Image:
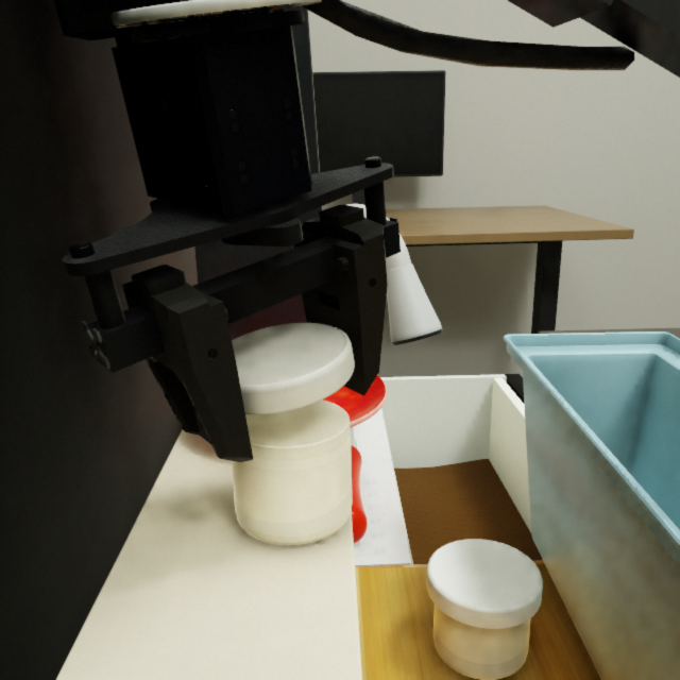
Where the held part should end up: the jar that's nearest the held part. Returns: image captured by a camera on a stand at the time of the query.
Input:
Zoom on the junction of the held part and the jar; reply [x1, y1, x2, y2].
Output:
[150, 300, 430, 580]
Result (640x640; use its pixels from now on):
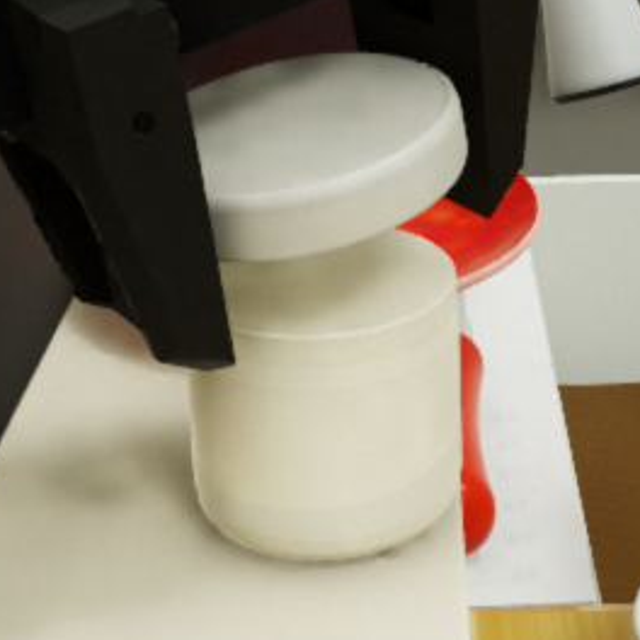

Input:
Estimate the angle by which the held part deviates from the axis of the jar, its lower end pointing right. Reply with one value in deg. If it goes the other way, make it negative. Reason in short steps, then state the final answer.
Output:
Lower end at (303, 175)
10 mm back along its center line: (289, 109)
If it were straight, that would be at (300, 105)
The difference has a component of 11.1 px left
At about 7.57 px/mm, that's 11.1 / 7.57 = 1.5 mm
Its rear end leans asin(1.5 / 10) = 9° that way, so its lower end points right
So: 9

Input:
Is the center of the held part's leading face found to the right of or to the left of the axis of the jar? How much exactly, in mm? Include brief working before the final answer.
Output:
Lower end at (303, 175), jar at (320, 273)
Gap along the axis ≈ 18.1 mm
Pushed straight on, it lands at (309, 297)
Its miss has a component of 11.8 px left
Scale that way ≈ 7.1 px/mm
Offset = 11.8 / 7.1 = 1.7 mm
So: left, 1.7 mm

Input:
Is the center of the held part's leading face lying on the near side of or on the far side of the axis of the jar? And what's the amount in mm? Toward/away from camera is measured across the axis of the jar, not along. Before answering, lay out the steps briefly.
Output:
Lower end at (303, 175), jar at (320, 273)
Gap along the axis ≈ 18.1 mm
Pushed straight on, it lands at (309, 297)
Its miss has a component of 23.6 px to the near side
Scale that way ≈ 2.97 px/mm
Offset = 23.6 / 2.97 = 7.9 mm
So: near side, 7.9 mm

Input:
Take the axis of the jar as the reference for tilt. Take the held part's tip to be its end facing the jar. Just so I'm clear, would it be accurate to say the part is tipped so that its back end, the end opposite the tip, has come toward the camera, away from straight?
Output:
Yes

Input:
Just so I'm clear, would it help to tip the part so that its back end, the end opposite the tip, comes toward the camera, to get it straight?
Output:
No

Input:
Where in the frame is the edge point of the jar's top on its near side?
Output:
(323, 335)

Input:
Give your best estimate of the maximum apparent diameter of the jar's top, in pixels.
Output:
275 px

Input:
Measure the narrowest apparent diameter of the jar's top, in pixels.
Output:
113 px

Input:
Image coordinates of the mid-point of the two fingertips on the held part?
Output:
(315, 256)

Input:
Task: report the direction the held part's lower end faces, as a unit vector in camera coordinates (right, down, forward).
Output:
[0.16, 0.90, 0.40]

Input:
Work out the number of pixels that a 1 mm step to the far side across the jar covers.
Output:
2.9

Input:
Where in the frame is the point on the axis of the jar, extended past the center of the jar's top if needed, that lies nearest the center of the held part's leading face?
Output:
(314, 155)
